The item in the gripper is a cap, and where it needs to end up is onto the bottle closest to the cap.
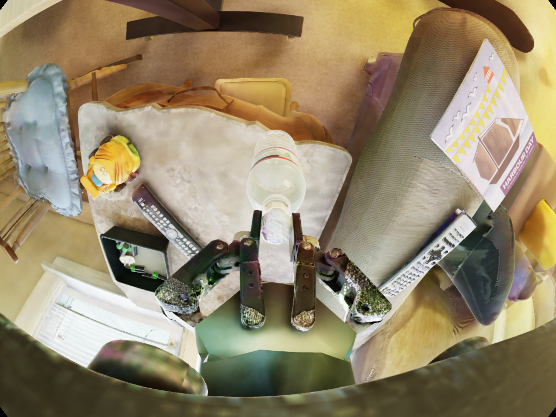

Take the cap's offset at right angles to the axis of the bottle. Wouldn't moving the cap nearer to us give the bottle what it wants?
No
